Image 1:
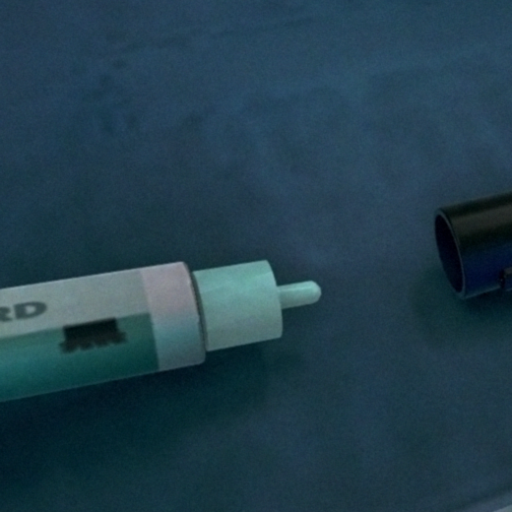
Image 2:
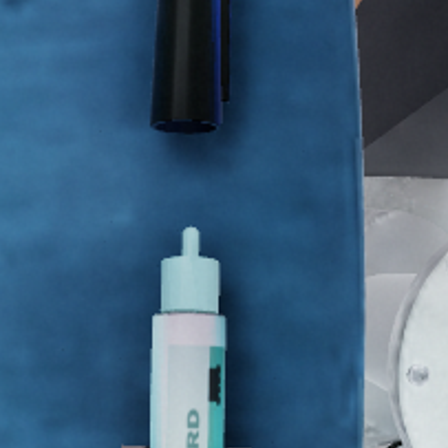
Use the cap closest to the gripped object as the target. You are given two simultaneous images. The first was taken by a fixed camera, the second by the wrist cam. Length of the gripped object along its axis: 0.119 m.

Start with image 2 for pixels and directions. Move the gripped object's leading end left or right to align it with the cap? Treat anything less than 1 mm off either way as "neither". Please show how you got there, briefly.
Leading end at (191, 226), cap at (185, 127)
Gap along the axis ≈ 22.8 mm
Pushed straight in, it lands at (193, 126)
Its miss has a component of 7.7 px right
Scale that way ≈ 4.46 px/mm
Offset = 7.7 / 4.46 = 1.7 mm
Answer: left

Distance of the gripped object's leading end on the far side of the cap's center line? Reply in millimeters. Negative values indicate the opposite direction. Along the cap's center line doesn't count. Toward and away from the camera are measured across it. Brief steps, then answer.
Image 2: leading end at (191, 226), cap at (185, 127)
Image 1: leading end at (320, 290), cap at (448, 253)
Let g be the gap along the axis, d the offset away from image 2's camera, and s the offset to the right in image 2
s ≈ 1.7 mm
In image 2 it looks 22.0 mm out along the axis: 0.98 g + 0.21 d = 22.0
In image 1 it looks 0.2 mm across the axis (down is positive): 0.64 d + 0.77 s = 0.2
Solving: g = 22.8 mm, d = -1.7 mm
Answer: -1.7

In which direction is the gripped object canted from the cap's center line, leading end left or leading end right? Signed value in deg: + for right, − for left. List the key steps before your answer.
Leading end at (191, 226)
30 mm back along its center line: (188, 362)
If it were straight, that would be at (188, 361)
The difference has a component of 0.2 px right
At about 4.55 px/mm, that's 0.2 / 4.55 = 0.0 mm
Its back end leans asin(0.0 / 30) = 0° that way
Answer: 0

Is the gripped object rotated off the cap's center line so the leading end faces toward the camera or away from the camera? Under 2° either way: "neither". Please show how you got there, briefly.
If it were straight, the gripped object would be seen about 86° from end-on
It's seen about 77° from end-on
Its back end leans 86 - 77 = 9° toward the camera, so its leading end points away from the camera
Answer: away
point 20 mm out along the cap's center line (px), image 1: (335, 285)
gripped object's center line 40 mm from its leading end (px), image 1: (53, 336)
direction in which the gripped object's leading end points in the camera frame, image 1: [0.91, -0.18, 0.38]
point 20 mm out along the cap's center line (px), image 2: (183, 214)
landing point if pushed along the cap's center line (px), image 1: (452, 254)

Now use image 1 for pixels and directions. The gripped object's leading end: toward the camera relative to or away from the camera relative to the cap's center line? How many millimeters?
toward, 2.4 mm

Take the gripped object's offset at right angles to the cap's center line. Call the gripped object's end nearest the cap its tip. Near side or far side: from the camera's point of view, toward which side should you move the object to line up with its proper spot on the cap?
Far side
